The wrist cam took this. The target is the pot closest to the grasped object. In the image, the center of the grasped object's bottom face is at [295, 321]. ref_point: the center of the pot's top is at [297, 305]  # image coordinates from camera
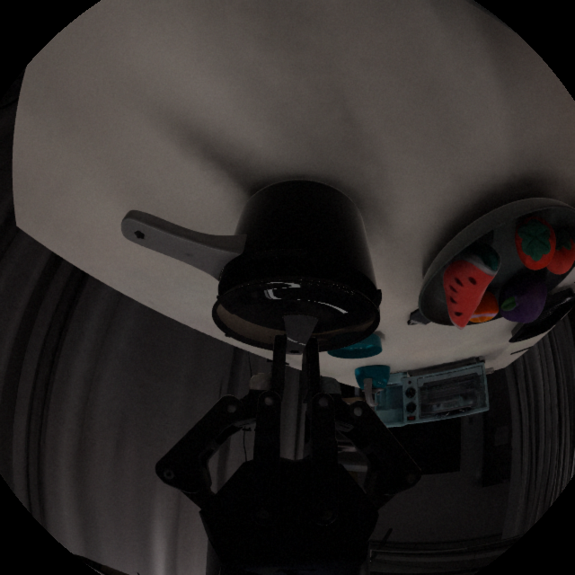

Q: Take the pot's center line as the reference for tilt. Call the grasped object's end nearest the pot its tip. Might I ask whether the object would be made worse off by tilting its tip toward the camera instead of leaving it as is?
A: No
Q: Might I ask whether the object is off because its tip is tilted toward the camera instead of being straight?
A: No
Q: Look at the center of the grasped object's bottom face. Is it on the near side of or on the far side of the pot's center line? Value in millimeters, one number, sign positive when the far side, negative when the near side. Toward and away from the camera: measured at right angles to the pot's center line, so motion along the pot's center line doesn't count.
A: 0
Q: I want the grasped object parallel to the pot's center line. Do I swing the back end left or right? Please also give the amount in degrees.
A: 1° left
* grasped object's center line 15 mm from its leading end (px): [294, 342]
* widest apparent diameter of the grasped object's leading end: 159 px
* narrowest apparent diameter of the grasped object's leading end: 71 px
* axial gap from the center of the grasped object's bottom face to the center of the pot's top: 13 mm
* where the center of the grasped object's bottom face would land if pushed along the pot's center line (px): [296, 305]
